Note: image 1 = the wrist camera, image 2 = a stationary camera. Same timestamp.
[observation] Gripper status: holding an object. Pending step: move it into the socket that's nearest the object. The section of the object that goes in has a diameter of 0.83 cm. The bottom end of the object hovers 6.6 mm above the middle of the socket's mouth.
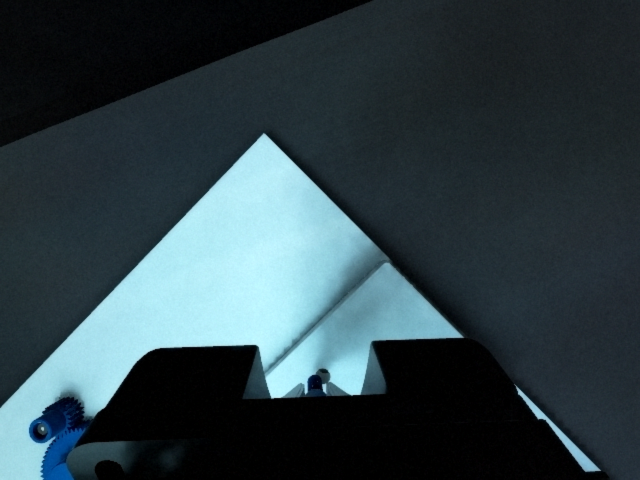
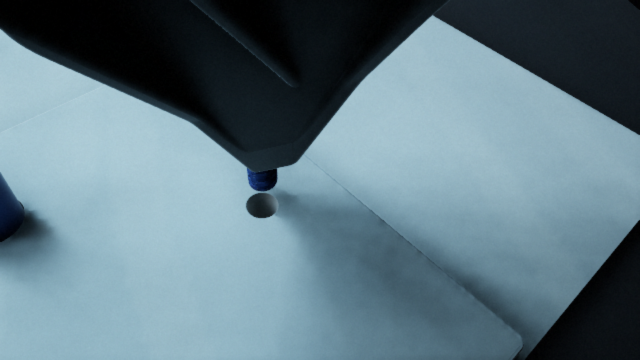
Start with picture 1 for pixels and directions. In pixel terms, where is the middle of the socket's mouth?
(322, 376)
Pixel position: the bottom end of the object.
(314, 381)
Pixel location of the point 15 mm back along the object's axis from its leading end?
(315, 395)
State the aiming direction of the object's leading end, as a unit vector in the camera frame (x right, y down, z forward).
[-0.04, -0.01, 1.00]
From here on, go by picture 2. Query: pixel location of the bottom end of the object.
(262, 179)
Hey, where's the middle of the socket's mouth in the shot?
(262, 205)
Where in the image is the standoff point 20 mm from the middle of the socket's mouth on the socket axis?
(260, 158)
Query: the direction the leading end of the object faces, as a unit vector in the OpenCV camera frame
[-0.05, 0.53, 0.85]
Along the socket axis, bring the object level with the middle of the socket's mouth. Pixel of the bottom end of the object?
(263, 193)
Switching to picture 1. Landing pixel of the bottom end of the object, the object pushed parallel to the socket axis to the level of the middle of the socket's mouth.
(315, 376)
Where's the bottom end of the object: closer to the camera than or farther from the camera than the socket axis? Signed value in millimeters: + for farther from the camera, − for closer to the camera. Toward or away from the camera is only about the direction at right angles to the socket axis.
0.9
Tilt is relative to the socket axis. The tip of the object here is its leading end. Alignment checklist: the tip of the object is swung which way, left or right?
left
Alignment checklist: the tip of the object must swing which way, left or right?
right
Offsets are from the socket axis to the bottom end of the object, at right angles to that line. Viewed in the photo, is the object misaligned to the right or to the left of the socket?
Left
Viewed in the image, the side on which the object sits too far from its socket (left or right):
Left
